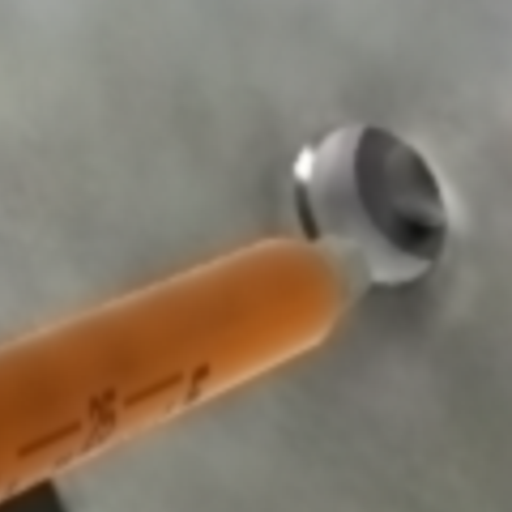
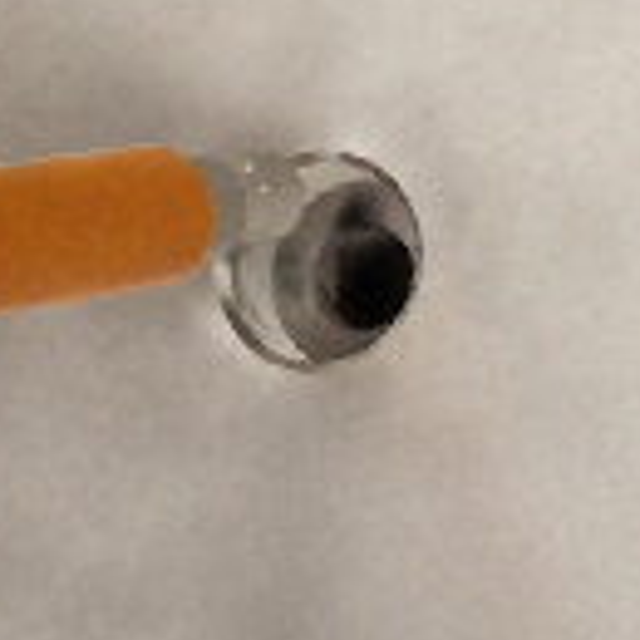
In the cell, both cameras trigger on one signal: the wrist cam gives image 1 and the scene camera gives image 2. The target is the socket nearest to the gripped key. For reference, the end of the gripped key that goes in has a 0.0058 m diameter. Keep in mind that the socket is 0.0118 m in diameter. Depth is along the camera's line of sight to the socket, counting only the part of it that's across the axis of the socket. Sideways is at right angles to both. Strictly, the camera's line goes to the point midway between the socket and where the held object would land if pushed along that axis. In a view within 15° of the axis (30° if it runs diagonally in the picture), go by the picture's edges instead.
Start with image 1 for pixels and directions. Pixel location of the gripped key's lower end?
(344, 268)
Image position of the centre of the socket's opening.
(369, 206)
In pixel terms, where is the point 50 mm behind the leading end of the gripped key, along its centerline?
(41, 404)
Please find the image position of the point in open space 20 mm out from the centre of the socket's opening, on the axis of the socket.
(197, 284)
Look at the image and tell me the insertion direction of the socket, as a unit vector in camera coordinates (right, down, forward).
[0.70, -0.17, 0.69]
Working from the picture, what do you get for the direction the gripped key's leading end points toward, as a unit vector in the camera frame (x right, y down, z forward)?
[0.49, -0.02, 0.87]
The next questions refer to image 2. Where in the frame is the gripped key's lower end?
(278, 193)
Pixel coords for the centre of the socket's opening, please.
(318, 261)
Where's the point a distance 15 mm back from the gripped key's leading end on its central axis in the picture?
(116, 219)
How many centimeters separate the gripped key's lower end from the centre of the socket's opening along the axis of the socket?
0.3 cm
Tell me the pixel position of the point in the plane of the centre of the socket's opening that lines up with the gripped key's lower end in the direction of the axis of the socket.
(302, 202)
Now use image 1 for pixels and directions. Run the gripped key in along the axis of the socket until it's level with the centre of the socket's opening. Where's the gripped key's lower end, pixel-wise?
(371, 255)
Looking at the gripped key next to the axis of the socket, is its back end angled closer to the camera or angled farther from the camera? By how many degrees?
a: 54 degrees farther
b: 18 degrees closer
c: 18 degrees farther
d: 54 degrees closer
b
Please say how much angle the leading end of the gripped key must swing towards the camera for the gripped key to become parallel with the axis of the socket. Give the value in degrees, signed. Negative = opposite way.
18
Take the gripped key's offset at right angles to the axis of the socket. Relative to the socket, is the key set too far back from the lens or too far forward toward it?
Too far back from the lens, 2 mm.
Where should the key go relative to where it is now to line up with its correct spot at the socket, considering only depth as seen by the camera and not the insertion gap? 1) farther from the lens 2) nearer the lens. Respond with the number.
2
